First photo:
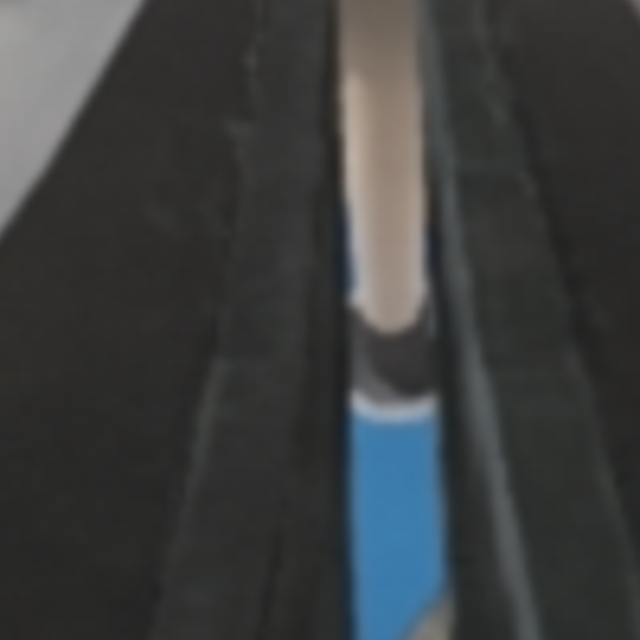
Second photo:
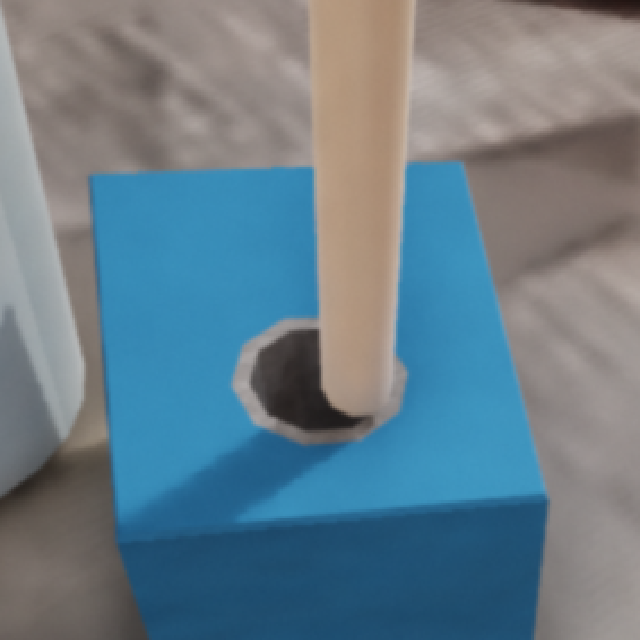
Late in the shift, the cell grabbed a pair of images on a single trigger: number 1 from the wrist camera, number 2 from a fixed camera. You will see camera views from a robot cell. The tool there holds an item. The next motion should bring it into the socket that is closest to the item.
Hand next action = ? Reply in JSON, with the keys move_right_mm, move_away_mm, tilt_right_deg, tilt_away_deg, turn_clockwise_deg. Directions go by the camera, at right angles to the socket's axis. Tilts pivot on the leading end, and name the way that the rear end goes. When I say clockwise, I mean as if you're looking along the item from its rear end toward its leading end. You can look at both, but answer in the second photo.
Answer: {"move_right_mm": -2.5, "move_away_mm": 2.8, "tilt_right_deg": -2, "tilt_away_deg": 13, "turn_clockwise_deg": 0}
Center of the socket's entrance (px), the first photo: [395, 348]
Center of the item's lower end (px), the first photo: [390, 304]
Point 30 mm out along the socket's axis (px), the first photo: [341, 354]
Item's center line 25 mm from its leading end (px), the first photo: [387, 231]
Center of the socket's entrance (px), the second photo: [320, 378]
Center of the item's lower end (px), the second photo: [357, 389]
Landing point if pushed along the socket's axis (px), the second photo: [358, 406]
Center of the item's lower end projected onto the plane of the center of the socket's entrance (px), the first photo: [393, 304]
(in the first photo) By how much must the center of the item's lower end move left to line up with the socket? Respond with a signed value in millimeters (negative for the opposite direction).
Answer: 0
